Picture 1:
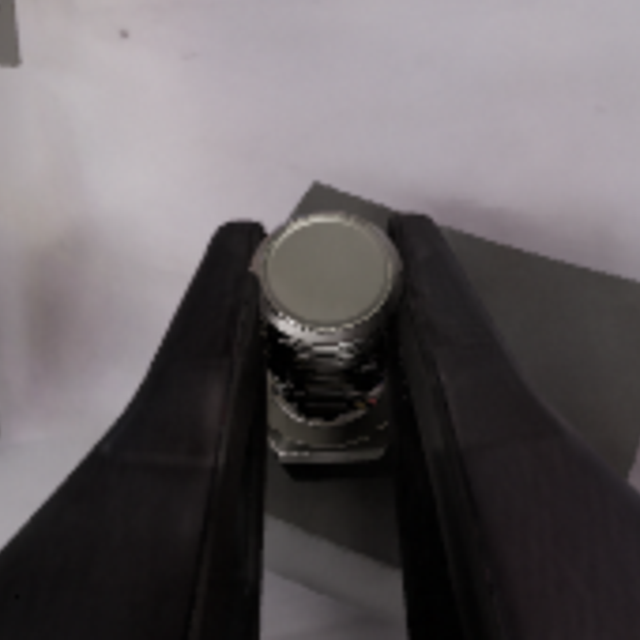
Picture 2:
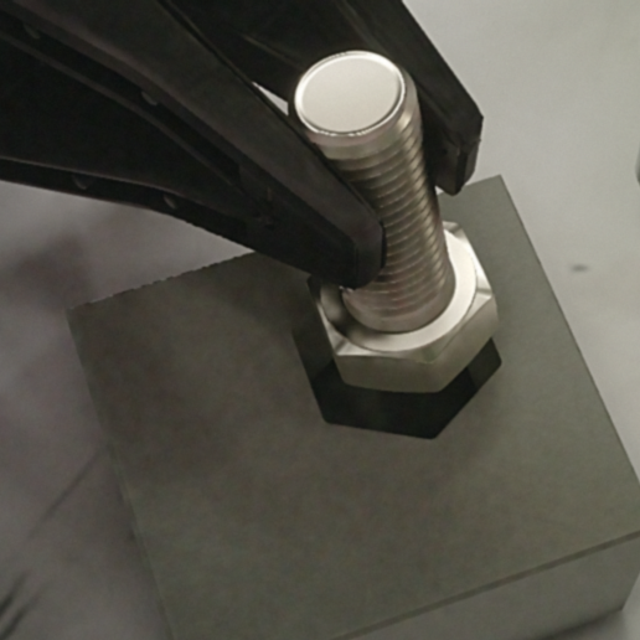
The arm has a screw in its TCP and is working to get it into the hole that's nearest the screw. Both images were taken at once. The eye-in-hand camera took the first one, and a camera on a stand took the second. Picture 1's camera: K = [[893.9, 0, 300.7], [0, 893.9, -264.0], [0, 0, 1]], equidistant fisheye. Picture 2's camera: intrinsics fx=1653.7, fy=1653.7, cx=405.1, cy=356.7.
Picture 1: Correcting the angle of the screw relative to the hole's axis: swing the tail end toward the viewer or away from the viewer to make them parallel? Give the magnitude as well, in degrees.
away, 11.1°
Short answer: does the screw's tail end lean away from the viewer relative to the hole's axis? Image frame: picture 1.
no
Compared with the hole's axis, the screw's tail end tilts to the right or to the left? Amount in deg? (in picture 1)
right, 0.8°
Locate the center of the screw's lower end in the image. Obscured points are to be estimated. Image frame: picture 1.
(326, 389)
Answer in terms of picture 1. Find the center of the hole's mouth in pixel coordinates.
(343, 400)
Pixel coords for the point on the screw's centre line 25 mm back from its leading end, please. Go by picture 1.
(326, 342)
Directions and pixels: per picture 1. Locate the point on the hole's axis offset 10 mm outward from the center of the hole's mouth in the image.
(343, 373)
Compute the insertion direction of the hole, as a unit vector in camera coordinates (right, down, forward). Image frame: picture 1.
[0.04, 0.92, 0.39]
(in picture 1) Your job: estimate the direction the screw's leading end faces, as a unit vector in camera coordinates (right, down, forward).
[0.02, 0.83, 0.56]
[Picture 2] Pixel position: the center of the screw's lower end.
(407, 322)
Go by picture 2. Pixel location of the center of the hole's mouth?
(396, 346)
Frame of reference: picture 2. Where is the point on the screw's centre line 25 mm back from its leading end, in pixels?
(381, 219)
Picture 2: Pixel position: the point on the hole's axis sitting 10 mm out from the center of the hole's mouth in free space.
(396, 316)
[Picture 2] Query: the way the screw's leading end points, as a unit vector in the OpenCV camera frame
[0.14, 0.52, 0.84]
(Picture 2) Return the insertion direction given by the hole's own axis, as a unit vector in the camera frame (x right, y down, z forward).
[-0.02, 0.42, 0.91]
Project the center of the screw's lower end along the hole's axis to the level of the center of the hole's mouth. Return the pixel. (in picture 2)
(407, 335)
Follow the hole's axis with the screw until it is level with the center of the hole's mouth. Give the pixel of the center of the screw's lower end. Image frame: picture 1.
(327, 401)
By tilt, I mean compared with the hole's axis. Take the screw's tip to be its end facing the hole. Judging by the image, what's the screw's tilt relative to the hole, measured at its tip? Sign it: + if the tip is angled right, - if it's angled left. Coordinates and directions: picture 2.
9.0°
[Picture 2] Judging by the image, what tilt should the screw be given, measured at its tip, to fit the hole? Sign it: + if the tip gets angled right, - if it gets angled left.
-9.0°
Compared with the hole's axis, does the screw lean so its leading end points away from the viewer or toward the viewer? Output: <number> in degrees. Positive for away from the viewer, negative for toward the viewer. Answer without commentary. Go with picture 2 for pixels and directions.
-6.6
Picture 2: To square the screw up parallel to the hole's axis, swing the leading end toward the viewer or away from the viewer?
away
